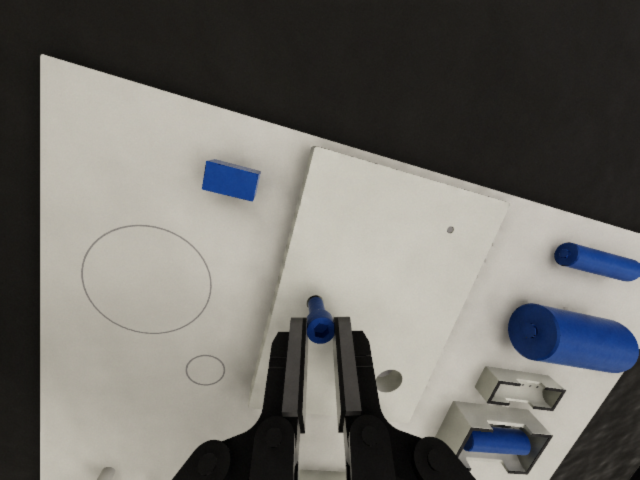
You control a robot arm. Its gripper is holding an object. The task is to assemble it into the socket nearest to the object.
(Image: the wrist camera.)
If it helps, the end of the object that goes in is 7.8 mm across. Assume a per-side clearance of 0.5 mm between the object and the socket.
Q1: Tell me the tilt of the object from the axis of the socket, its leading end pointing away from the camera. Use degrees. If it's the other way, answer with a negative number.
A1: 6
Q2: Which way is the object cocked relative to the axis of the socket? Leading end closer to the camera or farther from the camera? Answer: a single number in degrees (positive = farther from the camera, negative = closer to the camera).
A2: 6
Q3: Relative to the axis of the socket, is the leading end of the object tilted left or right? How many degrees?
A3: 0 deg
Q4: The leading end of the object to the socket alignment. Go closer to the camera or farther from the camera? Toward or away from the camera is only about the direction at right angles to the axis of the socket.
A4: Farther
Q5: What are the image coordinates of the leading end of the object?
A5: (315, 303)
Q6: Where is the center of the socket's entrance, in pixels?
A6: (315, 303)
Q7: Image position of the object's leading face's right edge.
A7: (323, 301)
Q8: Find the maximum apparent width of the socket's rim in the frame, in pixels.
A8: 17 px
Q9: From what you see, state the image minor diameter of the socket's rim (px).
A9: 15 px
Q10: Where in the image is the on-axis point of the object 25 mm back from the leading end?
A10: (320, 328)
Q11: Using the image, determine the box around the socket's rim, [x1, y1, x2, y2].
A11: [306, 295, 323, 310]
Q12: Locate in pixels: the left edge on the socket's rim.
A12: (306, 305)
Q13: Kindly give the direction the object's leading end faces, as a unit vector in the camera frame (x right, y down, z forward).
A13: [-0.10, -0.21, 0.97]
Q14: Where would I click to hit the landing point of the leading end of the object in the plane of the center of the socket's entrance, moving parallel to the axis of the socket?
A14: (314, 300)
